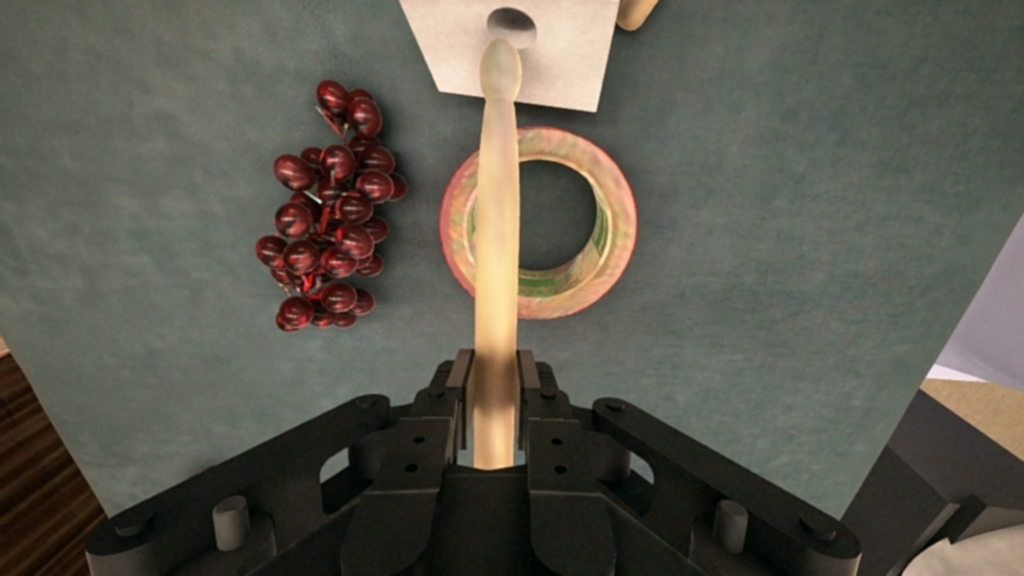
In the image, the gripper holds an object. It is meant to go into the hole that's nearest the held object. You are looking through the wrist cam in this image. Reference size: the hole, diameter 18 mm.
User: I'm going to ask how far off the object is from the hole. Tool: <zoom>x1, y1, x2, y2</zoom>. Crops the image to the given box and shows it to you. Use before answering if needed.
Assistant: <zoom>340, 0, 610, 270</zoom>
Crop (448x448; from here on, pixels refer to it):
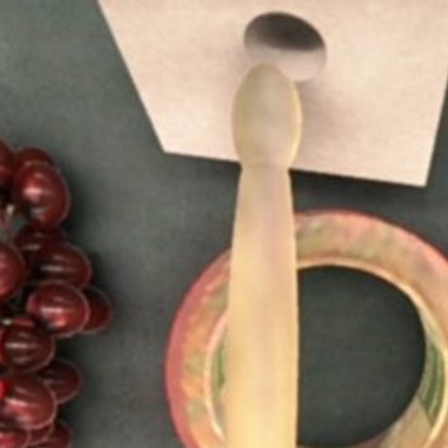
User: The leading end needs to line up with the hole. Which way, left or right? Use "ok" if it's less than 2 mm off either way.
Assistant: Right
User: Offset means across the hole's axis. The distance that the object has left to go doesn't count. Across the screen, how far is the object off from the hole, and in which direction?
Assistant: 3.0 mm to the left
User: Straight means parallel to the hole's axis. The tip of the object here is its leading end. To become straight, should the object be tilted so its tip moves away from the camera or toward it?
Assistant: It should be tilted so its tip moves away from the camera.
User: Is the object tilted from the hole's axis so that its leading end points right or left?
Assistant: Left
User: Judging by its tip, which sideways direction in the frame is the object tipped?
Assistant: Left
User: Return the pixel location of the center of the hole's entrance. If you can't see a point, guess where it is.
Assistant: x=285, y=48
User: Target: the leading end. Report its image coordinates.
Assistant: x=267, y=63
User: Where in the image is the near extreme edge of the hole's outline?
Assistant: x=293, y=14
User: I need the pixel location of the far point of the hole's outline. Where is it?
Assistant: x=278, y=78
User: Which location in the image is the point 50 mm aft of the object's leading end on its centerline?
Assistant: x=262, y=309
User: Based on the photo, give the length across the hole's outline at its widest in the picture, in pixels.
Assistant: 87 px
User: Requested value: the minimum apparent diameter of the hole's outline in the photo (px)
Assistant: 64 px
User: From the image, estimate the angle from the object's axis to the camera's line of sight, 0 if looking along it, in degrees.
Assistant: 66.3°
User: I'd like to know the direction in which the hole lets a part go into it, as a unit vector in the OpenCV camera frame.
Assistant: [0.20, -0.97, 0.11]
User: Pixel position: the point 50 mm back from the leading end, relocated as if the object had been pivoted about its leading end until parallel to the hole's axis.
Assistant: x=216, y=288
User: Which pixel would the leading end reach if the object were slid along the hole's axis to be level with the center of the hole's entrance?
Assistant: x=271, y=43
